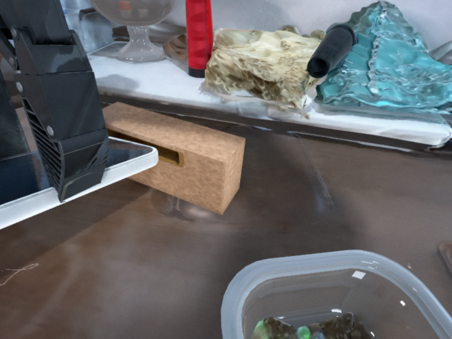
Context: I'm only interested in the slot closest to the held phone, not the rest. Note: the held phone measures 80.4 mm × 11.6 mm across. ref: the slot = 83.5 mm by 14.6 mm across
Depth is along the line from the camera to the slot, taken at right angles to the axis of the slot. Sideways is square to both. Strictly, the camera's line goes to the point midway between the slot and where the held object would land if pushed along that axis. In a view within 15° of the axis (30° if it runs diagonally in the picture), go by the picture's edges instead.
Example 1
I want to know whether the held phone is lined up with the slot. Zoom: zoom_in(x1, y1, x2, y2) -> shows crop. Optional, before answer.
zoom_in(0, 69, 270, 339)
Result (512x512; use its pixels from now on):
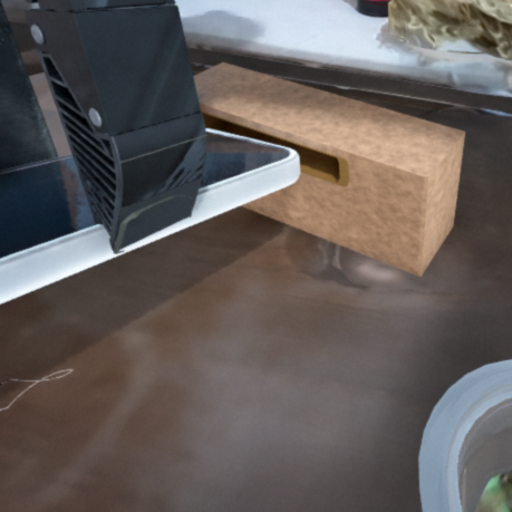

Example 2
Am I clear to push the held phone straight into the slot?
No. Tilt the held phone's back end 14° toward the bottom of the picture, pivoting on its leading end. Twist it 9° clockwise, as seen from its back end. Shift the held phone 3 mm toward the bottom of the picture and 1 mm toward the viewer. Then push it straight in.
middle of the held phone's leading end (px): (251, 148)
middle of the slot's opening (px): (266, 146)
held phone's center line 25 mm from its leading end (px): (204, 162)
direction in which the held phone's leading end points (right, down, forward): [0.52, -0.32, 0.79]
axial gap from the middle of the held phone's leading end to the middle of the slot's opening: 6 mm
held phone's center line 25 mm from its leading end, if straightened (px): (212, 175)
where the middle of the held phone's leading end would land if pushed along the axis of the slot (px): (260, 142)
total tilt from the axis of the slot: 14°
